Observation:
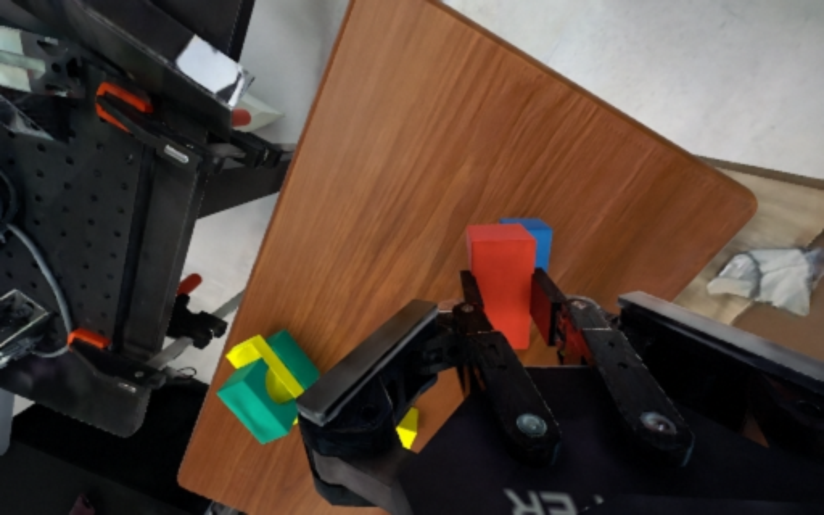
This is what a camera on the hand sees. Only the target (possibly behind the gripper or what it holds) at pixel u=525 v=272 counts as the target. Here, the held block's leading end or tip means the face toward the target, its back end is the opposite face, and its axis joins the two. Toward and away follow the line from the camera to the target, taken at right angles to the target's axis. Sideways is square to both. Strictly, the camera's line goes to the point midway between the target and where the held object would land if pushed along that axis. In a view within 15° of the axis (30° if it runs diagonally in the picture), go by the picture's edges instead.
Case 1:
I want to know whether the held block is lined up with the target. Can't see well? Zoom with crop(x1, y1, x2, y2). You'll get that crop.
crop(370, 130, 620, 380)
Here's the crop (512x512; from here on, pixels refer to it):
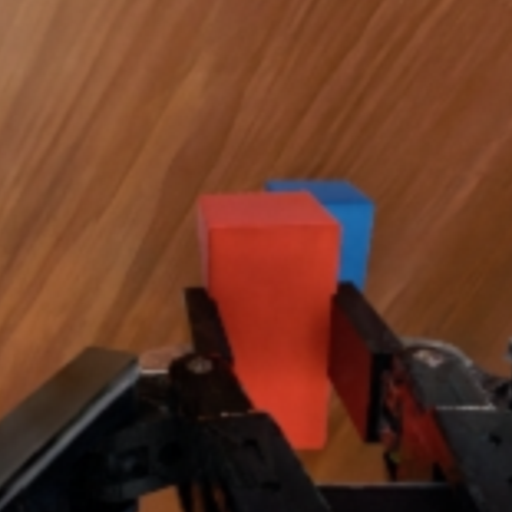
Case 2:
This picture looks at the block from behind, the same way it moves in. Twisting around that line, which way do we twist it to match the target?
Clockwise.
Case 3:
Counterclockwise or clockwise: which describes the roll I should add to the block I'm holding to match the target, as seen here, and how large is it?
Clockwise, 2°.
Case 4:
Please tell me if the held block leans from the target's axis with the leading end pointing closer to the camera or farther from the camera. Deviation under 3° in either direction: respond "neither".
neither
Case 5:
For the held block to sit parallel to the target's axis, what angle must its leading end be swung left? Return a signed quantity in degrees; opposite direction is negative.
0
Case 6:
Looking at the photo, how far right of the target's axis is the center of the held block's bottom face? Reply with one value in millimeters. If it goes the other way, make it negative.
-18.4
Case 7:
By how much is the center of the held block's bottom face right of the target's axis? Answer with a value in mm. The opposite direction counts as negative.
-18.4
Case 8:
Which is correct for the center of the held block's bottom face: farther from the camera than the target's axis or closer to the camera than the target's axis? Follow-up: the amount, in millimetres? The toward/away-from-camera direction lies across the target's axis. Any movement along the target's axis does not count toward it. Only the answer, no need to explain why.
23.3 mm closer
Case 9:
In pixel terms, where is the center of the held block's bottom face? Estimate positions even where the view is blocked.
(250, 296)
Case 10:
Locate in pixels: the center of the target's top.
(319, 291)
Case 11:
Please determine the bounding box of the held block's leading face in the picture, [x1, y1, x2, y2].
[196, 189, 310, 390]
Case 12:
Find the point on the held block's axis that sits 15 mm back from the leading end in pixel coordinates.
(259, 319)
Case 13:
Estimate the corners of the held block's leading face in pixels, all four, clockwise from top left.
(196, 194), (310, 189), (298, 388), (197, 390)
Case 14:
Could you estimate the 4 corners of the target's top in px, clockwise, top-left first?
(280, 202), (376, 201), (354, 374), (267, 372)
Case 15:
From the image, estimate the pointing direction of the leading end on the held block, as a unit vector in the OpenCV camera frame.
[0.06, -0.35, 0.93]
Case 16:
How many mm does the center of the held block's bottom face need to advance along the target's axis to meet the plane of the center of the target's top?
30.6 mm
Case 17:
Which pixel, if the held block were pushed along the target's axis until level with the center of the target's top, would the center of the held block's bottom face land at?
(235, 258)
